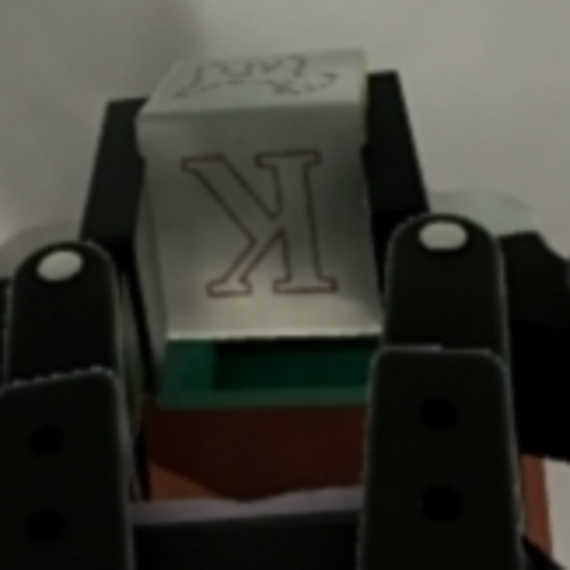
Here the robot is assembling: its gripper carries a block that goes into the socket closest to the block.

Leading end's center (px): (284, 289)
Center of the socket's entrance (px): (291, 317)
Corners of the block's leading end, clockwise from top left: (198, 250), (393, 242), (390, 336), (160, 343)
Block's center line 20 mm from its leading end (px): (266, 149)
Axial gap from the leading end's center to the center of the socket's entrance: 12.0 mm
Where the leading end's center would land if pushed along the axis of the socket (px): (294, 363)

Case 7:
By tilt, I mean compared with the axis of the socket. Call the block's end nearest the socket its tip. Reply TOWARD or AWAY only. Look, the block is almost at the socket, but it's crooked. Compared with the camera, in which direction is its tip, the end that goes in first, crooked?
TOWARD

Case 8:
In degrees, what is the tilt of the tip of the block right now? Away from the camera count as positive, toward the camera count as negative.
-11.6°

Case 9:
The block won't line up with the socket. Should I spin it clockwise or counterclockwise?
Spin it 2.5° counterclockwise.

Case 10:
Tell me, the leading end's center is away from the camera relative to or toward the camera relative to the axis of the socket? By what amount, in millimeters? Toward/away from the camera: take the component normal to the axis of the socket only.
Toward, 10.3 mm

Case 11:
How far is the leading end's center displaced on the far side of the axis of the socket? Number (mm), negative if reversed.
-10.3
